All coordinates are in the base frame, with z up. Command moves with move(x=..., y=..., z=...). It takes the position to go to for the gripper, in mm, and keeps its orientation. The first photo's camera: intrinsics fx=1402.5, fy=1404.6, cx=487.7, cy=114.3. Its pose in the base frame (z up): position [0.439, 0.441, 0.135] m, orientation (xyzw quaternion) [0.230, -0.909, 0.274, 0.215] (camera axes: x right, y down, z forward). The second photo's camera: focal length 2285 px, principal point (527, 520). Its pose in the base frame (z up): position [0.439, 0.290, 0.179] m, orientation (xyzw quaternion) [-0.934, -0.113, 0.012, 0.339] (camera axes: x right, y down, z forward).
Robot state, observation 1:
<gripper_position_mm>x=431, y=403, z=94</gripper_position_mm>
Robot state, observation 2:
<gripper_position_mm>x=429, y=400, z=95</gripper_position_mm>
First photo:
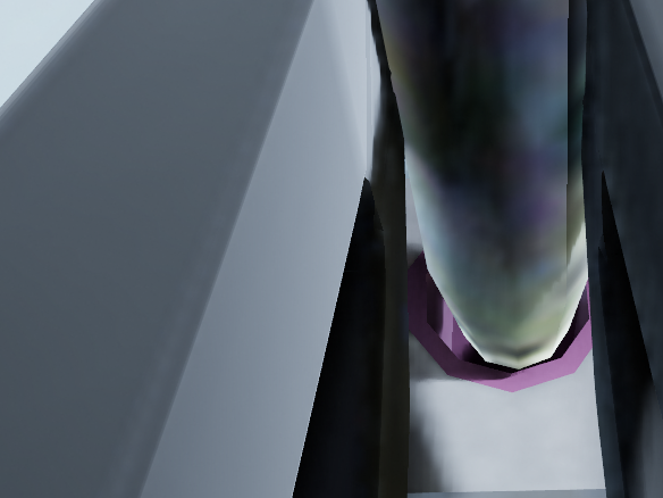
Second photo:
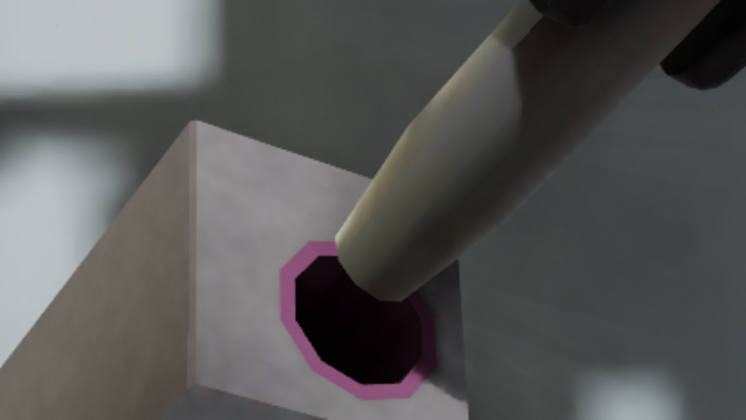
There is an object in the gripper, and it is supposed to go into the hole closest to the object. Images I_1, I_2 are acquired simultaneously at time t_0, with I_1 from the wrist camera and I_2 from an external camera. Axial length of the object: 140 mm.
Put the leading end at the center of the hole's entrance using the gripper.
move(x=429, y=397, z=92)
